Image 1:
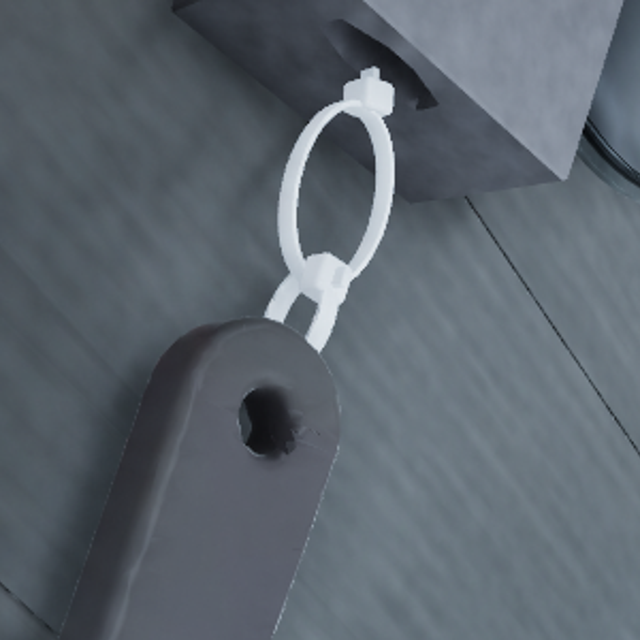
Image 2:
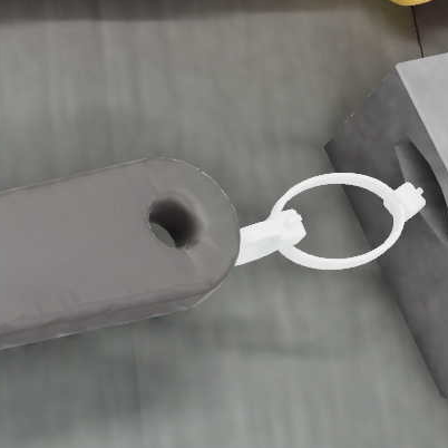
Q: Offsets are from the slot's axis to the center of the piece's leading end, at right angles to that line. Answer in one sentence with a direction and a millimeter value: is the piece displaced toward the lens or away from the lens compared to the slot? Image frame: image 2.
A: It is displaced 1 mm away from the lens.
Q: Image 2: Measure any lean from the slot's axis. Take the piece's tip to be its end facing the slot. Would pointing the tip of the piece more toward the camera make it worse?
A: No
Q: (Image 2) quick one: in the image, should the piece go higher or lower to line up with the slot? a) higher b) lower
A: a
